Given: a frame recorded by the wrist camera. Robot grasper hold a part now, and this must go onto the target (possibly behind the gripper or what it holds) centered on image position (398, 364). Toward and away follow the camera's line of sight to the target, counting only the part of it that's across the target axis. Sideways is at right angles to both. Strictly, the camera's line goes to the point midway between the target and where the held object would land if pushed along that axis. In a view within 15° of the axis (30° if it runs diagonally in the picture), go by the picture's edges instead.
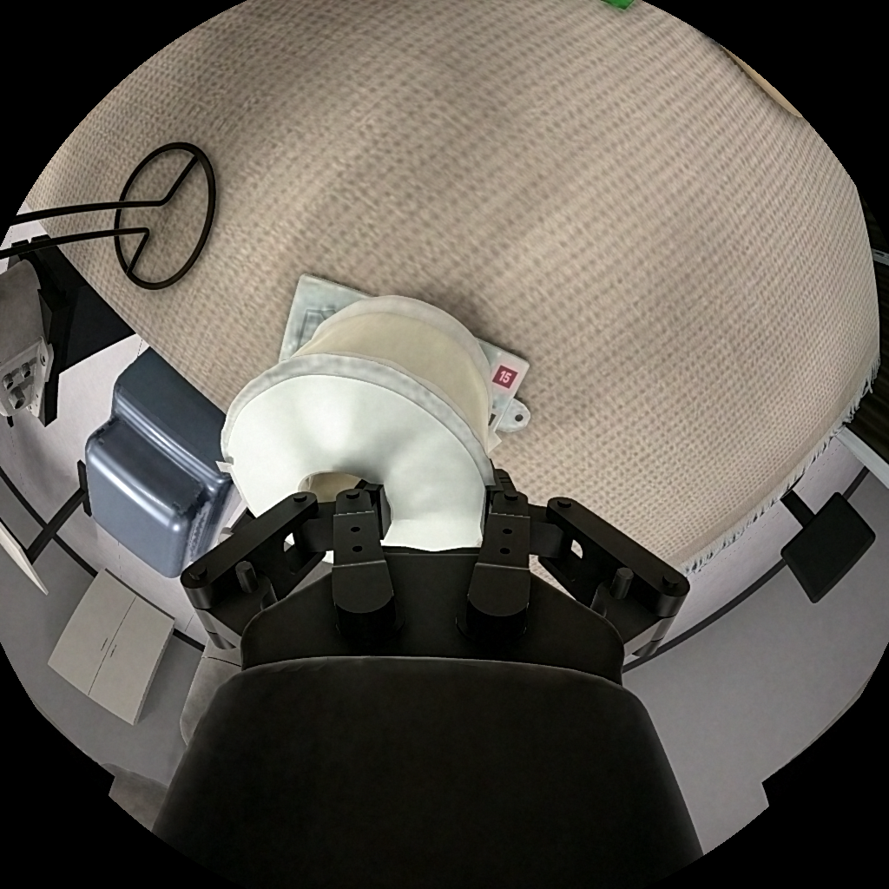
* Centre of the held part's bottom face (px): (389, 391)
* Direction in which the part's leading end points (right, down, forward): [0.11, -0.61, 0.79]
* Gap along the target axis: 22 mm
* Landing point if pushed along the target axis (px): (393, 379)
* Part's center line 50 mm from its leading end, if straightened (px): (375, 428)
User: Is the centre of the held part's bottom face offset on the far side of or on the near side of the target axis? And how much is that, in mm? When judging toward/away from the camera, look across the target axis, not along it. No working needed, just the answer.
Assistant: Far side, 12 mm
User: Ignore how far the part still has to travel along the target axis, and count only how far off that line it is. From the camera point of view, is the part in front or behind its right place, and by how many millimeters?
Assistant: Behind, 12 mm
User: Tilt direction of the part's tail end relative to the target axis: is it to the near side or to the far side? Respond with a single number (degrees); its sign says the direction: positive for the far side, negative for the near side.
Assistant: 8
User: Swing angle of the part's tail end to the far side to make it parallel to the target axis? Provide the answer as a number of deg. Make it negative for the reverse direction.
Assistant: -8
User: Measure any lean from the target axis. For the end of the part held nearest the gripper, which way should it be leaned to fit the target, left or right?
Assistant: right
